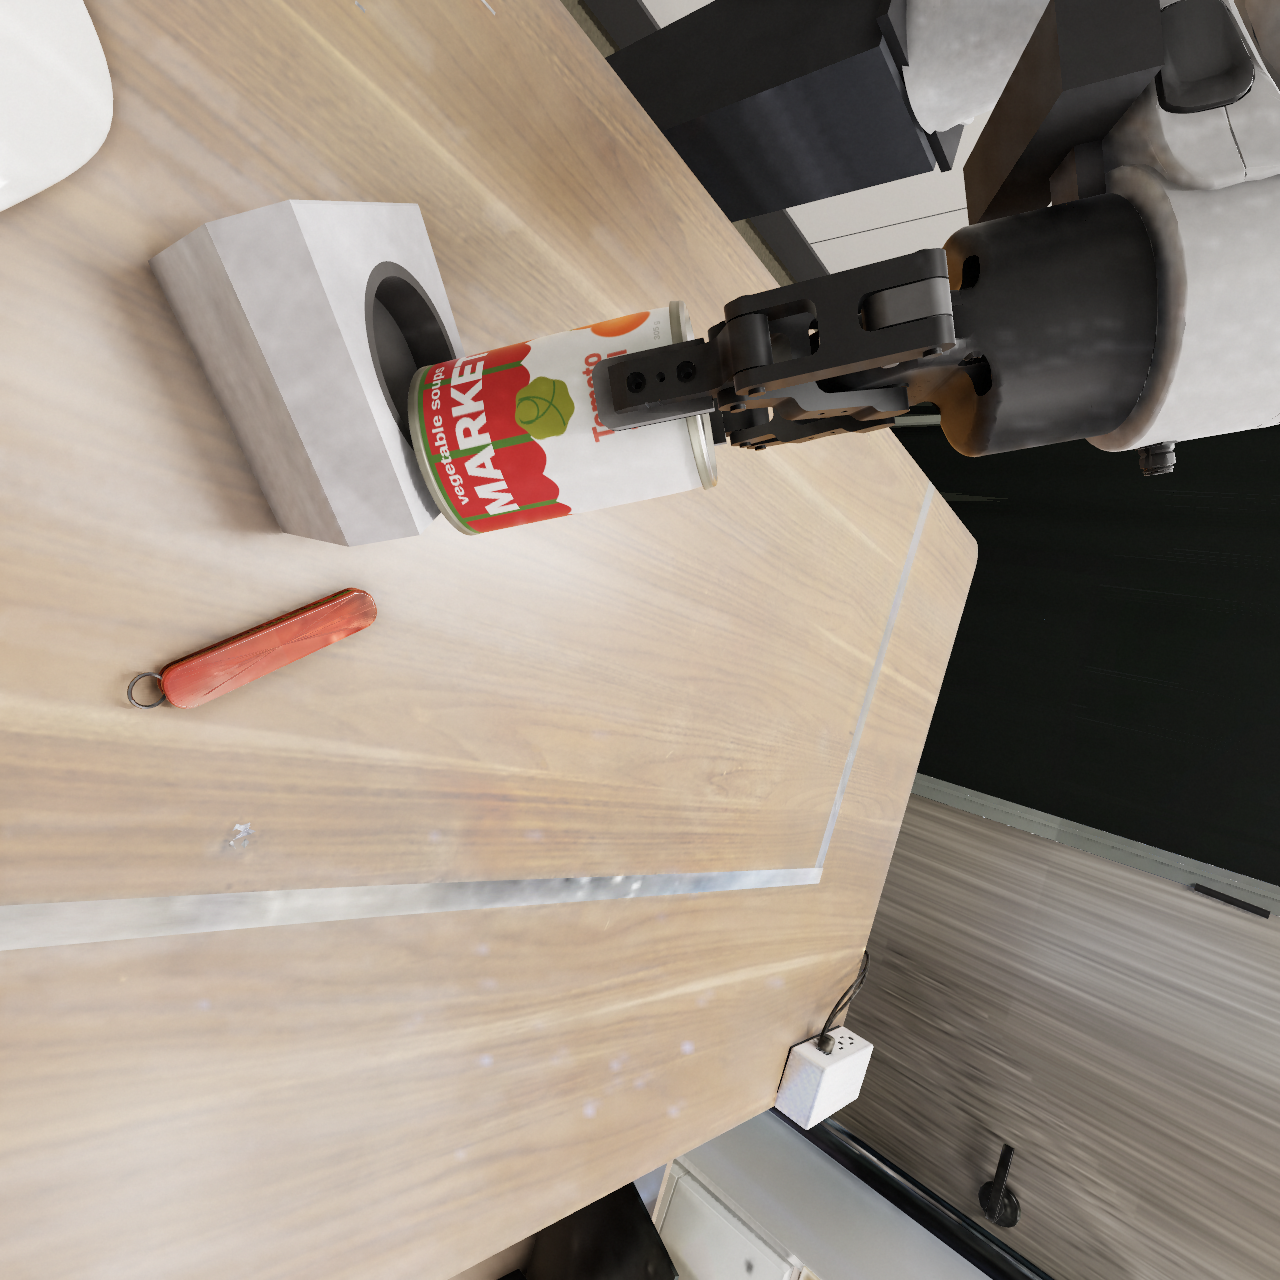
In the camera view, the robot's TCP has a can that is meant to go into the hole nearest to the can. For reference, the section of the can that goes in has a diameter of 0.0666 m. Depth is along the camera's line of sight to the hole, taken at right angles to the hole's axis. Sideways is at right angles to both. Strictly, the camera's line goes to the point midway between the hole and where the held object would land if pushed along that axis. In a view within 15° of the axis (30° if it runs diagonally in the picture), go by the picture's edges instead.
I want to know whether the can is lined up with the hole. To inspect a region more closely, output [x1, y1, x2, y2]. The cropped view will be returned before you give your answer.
[250, 160, 790, 700]
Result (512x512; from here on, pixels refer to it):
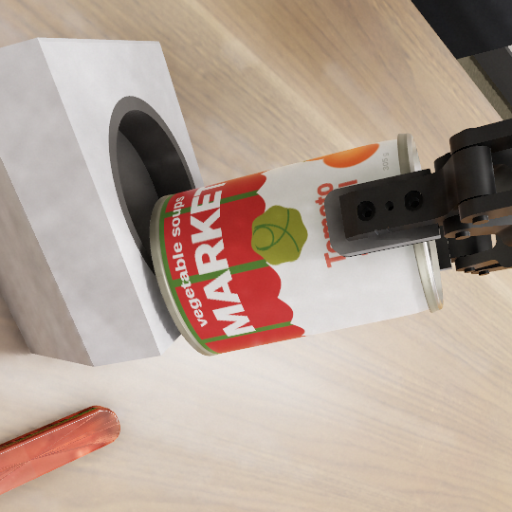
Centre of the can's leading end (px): (191, 278)
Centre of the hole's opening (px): (164, 201)
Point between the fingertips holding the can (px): (352, 244)
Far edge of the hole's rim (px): (195, 198)
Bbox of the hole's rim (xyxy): [116, 110, 201, 285]
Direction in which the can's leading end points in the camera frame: [-0.97, 0.16, 0.19]
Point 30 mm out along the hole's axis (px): (231, 186)
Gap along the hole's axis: 4.9 mm
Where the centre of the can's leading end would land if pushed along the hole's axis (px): (180, 280)
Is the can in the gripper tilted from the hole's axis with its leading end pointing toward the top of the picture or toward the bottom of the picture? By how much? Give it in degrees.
1.8 degrees down
